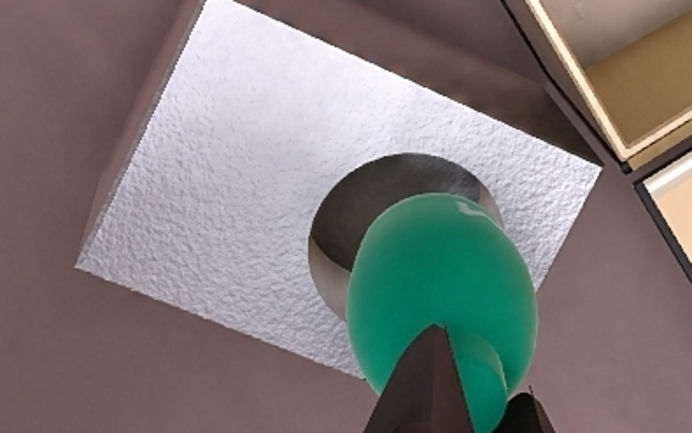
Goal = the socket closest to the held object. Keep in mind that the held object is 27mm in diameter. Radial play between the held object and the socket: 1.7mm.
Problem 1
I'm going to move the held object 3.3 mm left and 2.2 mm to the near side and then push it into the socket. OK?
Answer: No. Swing the held object's rear end 5° right and 3° to the near side, pivoting on its leading end. Then make that move, and guide it straight in.
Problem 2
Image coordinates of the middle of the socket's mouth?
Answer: (407, 247)
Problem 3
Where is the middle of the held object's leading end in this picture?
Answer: (433, 259)
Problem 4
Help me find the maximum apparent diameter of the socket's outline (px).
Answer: 200 px
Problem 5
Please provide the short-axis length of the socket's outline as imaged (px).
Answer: 184 px
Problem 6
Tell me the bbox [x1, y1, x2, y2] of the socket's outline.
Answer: [307, 153, 505, 339]
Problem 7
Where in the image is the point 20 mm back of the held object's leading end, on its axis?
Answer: (443, 323)
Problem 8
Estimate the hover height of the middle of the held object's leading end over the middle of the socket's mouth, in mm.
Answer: 2.3 mm
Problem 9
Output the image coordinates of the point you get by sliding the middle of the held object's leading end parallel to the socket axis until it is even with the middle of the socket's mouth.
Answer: (431, 254)
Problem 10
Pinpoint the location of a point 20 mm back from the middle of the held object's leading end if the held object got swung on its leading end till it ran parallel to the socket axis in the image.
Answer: (452, 313)
